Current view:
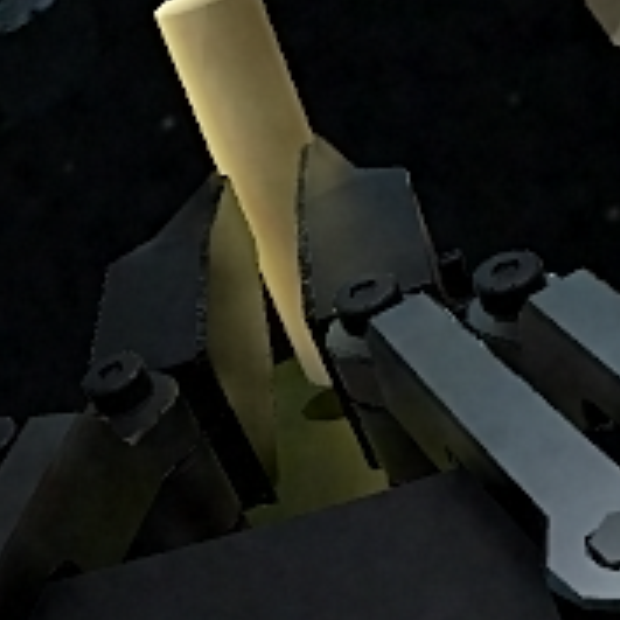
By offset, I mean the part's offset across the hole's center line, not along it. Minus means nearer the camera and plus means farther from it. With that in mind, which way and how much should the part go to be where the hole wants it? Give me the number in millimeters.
+3.3 mm
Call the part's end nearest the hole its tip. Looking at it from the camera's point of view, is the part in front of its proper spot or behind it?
front
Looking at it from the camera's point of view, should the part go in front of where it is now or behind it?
behind
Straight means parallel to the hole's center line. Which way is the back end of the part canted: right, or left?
It's canted left.
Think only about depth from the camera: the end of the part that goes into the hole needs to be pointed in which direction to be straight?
Toward the camera
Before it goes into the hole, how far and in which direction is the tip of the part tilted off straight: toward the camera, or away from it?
13° away from the camera
